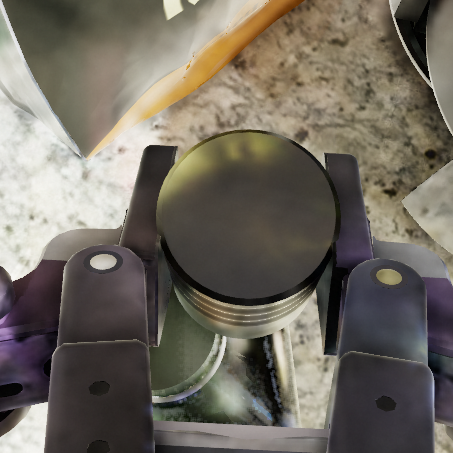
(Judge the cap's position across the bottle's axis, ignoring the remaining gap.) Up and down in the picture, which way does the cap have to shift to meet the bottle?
Down
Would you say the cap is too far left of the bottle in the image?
No
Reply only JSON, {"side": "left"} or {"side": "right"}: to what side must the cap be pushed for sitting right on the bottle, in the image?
{"side": "left"}
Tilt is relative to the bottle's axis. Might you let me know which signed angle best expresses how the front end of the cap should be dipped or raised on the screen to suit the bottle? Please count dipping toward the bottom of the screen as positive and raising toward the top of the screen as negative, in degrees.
-4°
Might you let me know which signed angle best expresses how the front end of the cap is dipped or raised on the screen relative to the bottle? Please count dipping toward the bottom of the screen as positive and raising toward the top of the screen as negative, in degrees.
+4°
